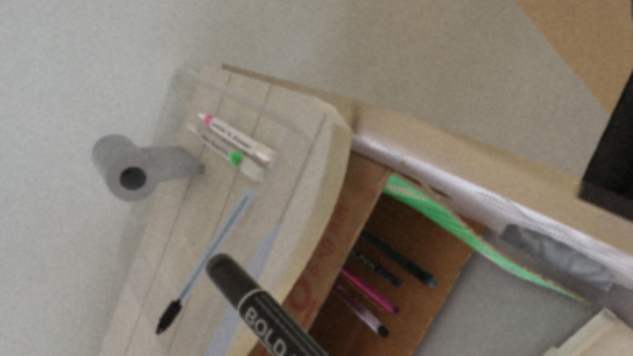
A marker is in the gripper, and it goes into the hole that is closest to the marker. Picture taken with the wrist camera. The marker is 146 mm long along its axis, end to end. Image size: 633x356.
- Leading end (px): [216, 262]
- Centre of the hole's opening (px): [133, 178]
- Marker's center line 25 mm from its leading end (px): [244, 293]
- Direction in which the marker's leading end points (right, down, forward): [-0.61, -0.55, 0.56]
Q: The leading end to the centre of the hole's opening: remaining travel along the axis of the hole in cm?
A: Hard to tell from this far: probably 12.70 to 16.50 cm. A closer look would settle it.
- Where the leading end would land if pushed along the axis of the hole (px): [135, 167]
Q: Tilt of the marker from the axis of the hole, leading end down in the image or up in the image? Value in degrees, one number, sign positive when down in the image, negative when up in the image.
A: -9
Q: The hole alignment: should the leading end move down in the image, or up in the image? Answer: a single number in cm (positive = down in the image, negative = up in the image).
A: 0.81
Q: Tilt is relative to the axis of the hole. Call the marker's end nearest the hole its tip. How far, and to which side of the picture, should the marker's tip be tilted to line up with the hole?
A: 6° to the right
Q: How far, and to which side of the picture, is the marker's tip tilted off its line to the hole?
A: 6° to the left
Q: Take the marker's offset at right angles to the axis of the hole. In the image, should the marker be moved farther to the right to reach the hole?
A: No
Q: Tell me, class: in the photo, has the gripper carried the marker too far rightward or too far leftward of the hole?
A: It has carried it too far rightward.
